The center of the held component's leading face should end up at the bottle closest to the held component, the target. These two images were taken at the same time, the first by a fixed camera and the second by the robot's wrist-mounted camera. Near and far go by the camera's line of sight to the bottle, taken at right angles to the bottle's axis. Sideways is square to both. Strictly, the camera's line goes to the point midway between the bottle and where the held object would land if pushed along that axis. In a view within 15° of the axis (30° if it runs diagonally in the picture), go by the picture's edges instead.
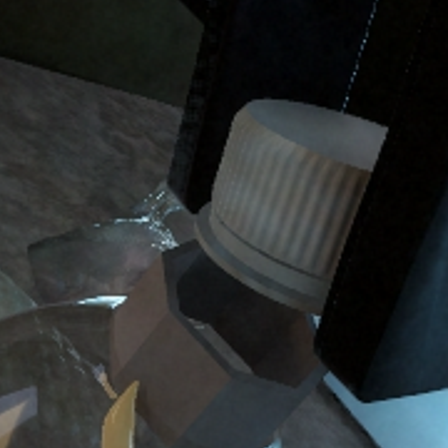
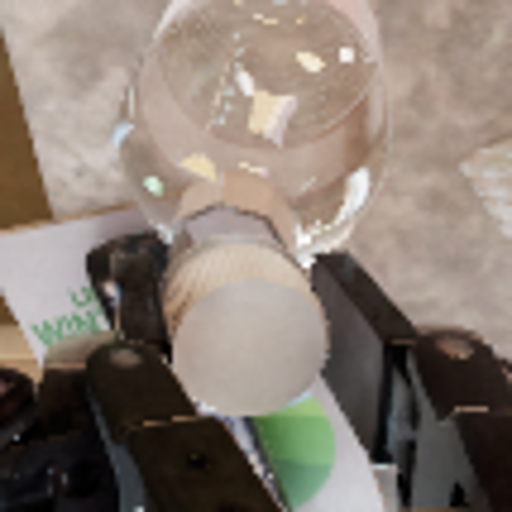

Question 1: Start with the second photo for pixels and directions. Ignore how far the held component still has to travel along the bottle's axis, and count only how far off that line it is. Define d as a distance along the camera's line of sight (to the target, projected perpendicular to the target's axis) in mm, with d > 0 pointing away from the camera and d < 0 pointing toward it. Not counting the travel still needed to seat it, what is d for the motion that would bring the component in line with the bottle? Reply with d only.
-6
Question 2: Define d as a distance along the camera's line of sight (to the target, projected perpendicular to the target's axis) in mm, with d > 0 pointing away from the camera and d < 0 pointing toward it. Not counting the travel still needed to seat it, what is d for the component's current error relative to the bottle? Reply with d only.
6
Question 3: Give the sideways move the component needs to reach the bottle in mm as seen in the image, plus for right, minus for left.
-3 mm
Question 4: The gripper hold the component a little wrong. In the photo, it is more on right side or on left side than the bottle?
Right side
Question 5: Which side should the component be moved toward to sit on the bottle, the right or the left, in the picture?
left
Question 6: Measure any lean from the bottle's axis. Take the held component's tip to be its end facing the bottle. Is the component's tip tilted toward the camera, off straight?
No.
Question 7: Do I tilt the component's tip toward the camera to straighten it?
Yes.
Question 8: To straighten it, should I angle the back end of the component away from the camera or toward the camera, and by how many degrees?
Away from the camera, 15 degrees
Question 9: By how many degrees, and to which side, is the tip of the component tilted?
14° to the left
